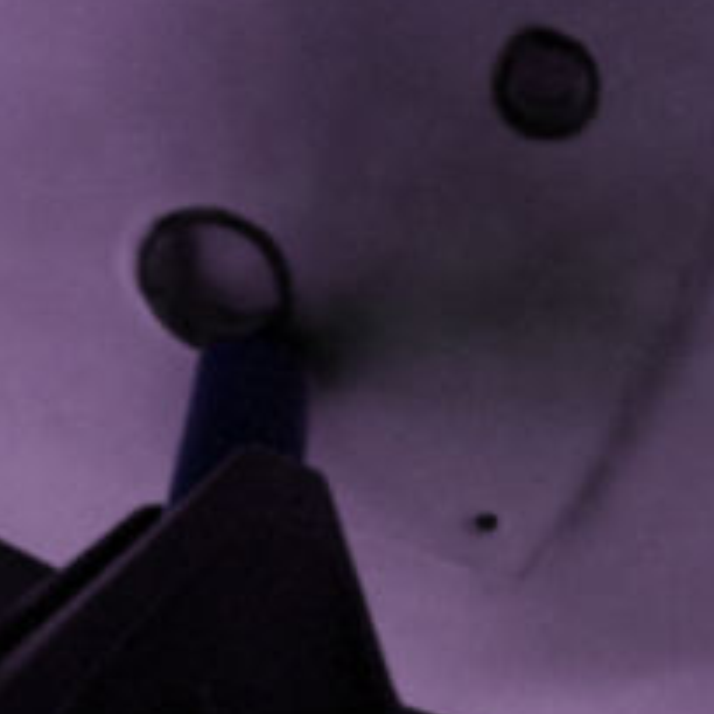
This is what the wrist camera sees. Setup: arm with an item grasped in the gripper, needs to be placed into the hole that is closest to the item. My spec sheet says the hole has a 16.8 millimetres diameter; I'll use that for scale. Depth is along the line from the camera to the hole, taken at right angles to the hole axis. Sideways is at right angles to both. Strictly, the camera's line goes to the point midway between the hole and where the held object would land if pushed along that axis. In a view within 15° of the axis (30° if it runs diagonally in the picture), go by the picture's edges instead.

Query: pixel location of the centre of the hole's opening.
[214, 283]
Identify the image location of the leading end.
[254, 375]
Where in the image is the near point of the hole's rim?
[244, 236]
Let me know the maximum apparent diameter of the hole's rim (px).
128
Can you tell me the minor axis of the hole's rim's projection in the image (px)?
107
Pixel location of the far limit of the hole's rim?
[186, 327]
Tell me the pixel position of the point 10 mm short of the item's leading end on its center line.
[246, 431]
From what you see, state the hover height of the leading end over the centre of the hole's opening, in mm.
2.7
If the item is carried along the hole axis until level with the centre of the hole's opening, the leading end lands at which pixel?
[260, 364]
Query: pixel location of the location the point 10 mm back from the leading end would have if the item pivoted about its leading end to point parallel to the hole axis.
[229, 416]
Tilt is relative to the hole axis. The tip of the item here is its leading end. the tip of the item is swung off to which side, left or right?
left
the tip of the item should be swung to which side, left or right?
right
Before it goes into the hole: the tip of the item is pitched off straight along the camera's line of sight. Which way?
Toward the lens
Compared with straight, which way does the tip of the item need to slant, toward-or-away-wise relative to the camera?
Away from the camera
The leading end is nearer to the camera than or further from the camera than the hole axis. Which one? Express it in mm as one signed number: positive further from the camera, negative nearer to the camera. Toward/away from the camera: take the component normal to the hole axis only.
6.7
